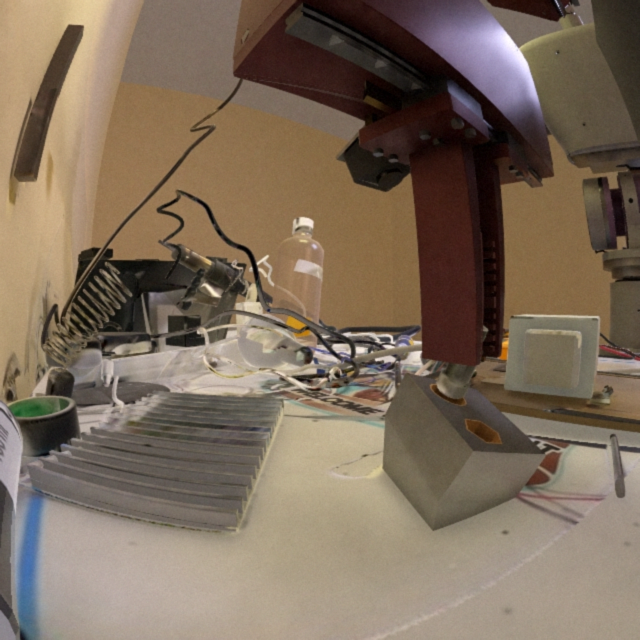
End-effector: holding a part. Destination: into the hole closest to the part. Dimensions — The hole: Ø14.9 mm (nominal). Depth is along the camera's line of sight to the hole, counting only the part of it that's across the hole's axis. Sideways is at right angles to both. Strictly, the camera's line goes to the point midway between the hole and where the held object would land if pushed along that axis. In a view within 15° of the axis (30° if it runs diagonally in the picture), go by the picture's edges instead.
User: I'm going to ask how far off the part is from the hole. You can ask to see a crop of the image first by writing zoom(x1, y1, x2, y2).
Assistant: zoom(410, 330, 510, 430)
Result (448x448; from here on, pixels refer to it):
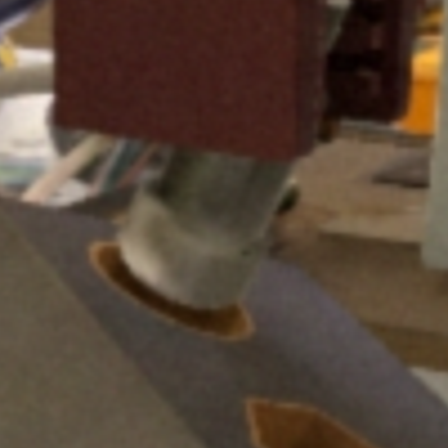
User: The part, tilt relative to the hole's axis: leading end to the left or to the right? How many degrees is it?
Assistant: 1° right
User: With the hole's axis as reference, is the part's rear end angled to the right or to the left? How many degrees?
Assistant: 1° left
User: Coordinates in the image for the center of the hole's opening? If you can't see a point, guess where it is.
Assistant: (172,289)
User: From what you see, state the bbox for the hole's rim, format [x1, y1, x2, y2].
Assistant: [96, 245, 246, 335]
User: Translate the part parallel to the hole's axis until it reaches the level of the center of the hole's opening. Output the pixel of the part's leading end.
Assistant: (169,289)
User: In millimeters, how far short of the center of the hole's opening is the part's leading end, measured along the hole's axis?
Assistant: 1.9 mm
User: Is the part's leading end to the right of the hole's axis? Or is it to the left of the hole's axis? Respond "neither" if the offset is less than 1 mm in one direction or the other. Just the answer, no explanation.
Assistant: neither
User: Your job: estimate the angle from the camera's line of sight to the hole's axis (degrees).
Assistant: 73
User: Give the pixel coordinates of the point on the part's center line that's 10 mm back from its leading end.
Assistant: (226,174)
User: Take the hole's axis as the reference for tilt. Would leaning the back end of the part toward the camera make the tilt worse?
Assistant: Yes
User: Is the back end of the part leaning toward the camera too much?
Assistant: Yes
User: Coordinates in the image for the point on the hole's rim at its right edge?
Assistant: (247,328)
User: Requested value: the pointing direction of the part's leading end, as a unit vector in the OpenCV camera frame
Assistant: [-0.23, 0.89, 0.40]
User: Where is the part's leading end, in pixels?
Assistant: (179,271)
